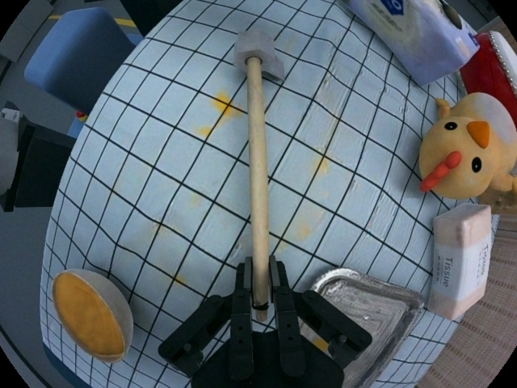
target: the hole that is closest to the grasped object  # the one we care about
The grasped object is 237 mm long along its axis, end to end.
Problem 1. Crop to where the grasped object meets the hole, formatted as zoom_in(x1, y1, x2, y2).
zoom_in(200, 40, 300, 140)
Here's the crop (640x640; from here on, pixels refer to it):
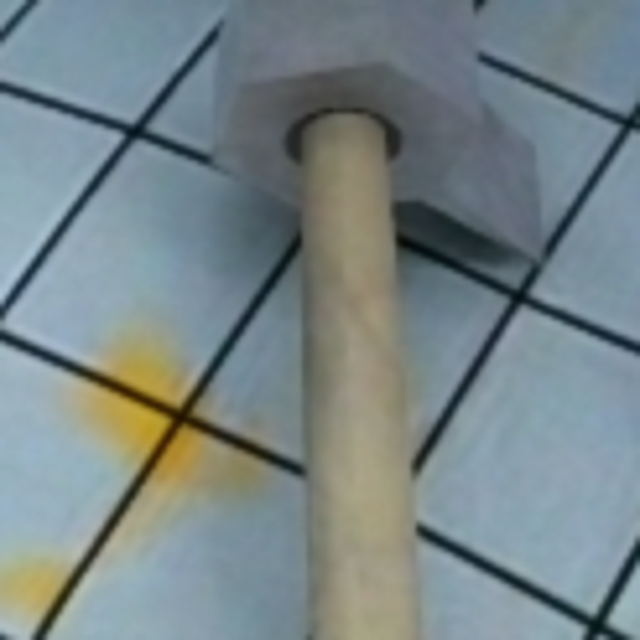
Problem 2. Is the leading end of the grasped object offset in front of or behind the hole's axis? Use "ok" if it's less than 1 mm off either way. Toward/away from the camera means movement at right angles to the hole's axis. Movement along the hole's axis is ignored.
in front
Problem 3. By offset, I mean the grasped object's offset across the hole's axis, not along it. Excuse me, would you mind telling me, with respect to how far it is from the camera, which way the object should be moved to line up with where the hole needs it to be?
Farther from the camera
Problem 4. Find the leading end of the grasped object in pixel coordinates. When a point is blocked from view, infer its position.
(343,130)
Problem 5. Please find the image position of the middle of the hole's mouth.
(343,143)
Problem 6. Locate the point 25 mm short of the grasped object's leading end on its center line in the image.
(347,266)
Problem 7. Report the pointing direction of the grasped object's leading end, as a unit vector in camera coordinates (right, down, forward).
[-0.03, -1.00, 0.01]
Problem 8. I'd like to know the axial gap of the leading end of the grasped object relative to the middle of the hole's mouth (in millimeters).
0.1
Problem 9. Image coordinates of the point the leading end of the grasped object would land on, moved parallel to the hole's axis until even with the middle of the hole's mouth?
(343,129)
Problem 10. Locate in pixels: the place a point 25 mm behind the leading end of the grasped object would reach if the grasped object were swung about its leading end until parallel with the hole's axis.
(343,264)
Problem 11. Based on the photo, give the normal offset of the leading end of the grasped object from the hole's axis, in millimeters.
3.4
